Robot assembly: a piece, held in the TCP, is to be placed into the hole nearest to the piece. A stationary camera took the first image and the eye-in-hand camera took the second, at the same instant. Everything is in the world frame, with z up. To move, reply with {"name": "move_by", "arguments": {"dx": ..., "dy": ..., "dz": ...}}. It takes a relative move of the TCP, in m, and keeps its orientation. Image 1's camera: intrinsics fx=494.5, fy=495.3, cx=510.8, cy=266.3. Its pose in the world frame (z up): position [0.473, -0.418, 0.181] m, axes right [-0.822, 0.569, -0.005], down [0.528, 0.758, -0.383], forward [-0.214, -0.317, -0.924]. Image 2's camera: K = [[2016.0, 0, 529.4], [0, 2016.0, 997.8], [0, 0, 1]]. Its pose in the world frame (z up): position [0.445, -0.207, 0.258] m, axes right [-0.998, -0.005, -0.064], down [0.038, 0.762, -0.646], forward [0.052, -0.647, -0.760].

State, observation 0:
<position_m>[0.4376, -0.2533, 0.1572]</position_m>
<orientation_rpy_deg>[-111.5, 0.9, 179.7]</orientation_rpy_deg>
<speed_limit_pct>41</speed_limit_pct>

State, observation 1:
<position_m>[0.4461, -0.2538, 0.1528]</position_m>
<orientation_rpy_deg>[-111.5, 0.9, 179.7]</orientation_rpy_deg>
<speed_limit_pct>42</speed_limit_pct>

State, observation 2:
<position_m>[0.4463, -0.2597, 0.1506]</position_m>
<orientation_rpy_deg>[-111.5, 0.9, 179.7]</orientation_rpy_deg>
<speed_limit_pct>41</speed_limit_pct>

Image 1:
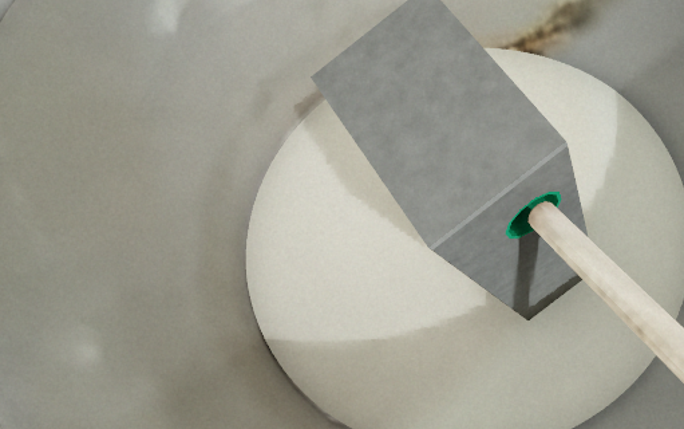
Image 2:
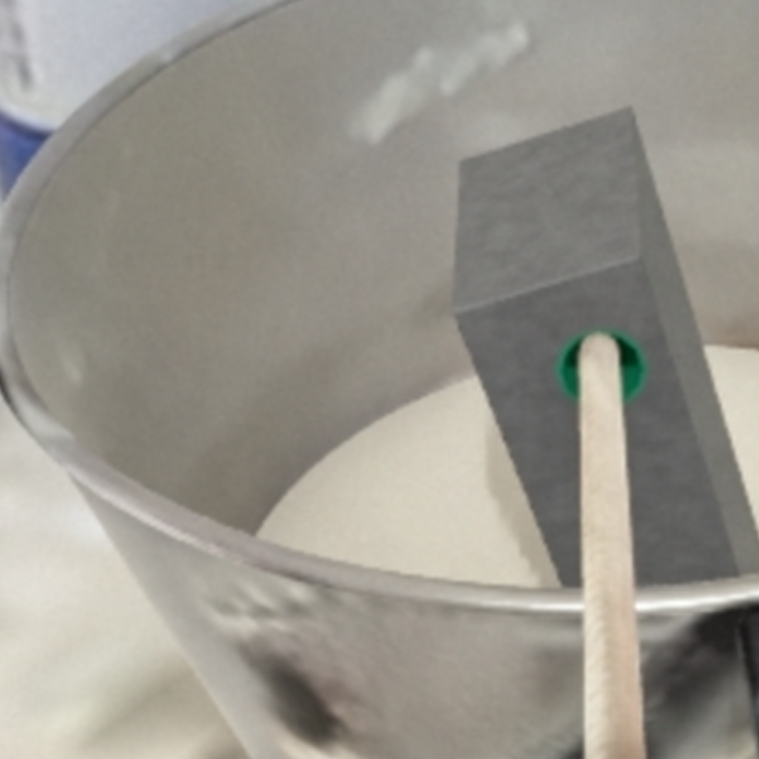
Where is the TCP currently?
[0.4463, -0.2597, 0.1506]
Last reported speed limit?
41%
